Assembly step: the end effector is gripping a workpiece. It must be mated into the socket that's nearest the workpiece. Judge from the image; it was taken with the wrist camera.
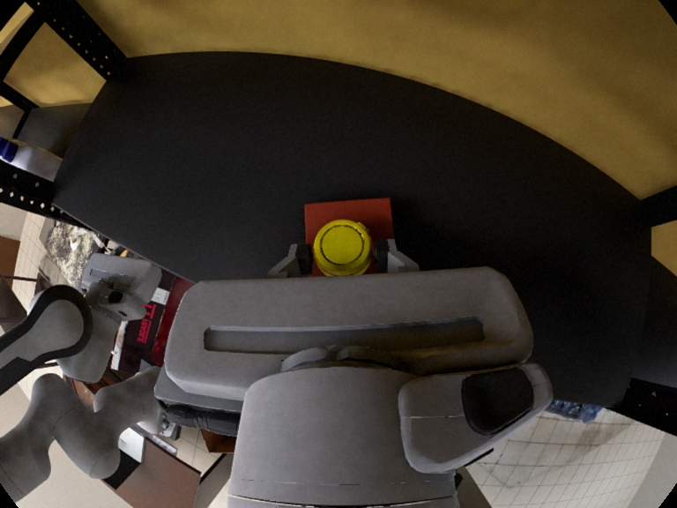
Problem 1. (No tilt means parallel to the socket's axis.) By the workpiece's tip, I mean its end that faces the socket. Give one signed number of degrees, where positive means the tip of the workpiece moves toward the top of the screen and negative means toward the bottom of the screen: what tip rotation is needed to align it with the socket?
11
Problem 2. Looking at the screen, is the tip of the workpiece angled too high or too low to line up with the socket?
Too low
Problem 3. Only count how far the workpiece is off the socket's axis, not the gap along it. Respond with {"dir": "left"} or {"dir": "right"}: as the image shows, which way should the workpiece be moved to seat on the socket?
{"dir": "right"}
